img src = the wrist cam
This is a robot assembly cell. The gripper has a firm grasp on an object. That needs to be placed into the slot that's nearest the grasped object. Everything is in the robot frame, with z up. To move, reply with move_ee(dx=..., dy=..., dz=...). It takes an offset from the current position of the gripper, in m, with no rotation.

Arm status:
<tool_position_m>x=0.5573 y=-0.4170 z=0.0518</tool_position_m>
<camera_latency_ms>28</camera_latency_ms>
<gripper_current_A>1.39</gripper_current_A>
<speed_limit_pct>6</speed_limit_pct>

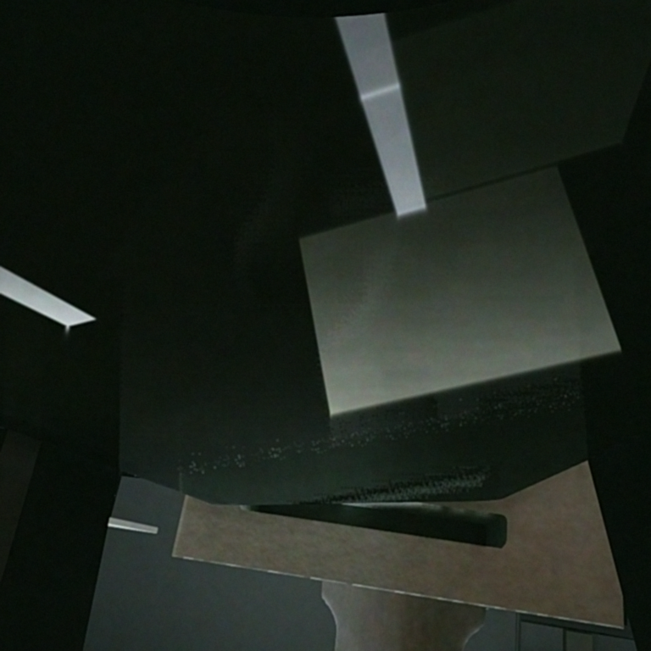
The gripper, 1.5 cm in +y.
move_ee(dx=0.0000, dy=0.0150, dz=0.0000)
